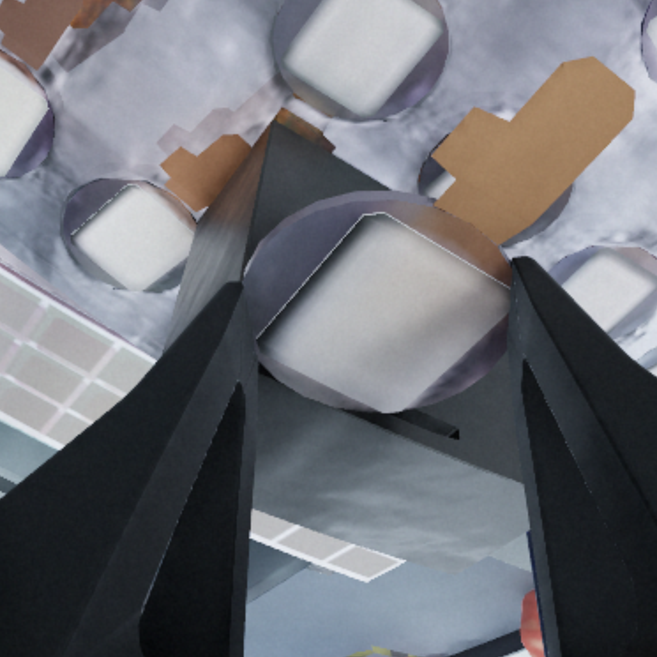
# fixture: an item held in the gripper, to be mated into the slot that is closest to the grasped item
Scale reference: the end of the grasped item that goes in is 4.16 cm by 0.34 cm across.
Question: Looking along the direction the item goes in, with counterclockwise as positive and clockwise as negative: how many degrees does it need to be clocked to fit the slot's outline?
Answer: 2°
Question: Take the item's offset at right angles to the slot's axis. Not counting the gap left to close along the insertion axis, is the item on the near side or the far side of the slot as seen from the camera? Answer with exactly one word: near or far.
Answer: near
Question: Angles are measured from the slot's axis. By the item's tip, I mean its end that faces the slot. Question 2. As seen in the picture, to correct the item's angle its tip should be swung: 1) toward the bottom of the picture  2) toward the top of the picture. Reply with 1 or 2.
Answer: 2
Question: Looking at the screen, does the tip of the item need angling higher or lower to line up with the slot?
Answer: Higher
